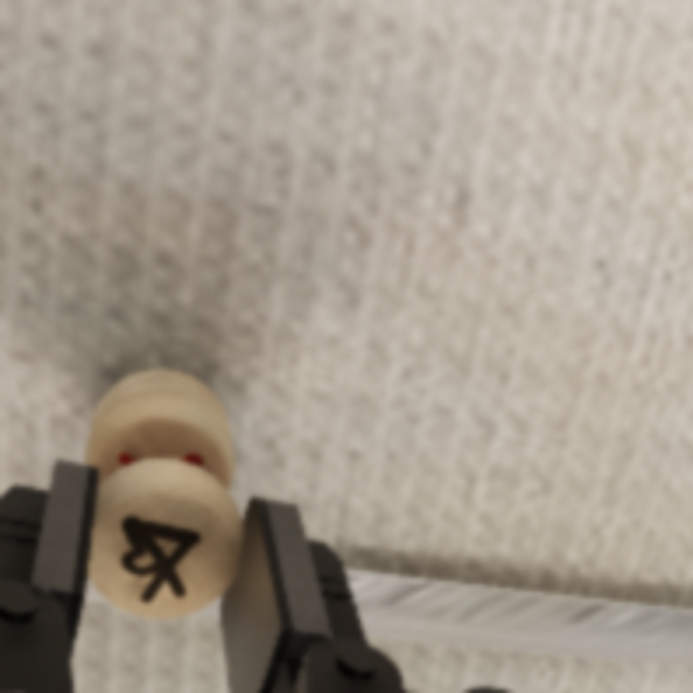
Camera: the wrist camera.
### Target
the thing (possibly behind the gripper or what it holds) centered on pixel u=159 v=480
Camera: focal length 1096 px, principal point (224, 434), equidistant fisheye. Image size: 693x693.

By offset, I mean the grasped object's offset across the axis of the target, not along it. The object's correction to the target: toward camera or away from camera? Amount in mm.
Toward camera, 1.7 mm.
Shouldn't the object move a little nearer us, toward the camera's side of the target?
Yes
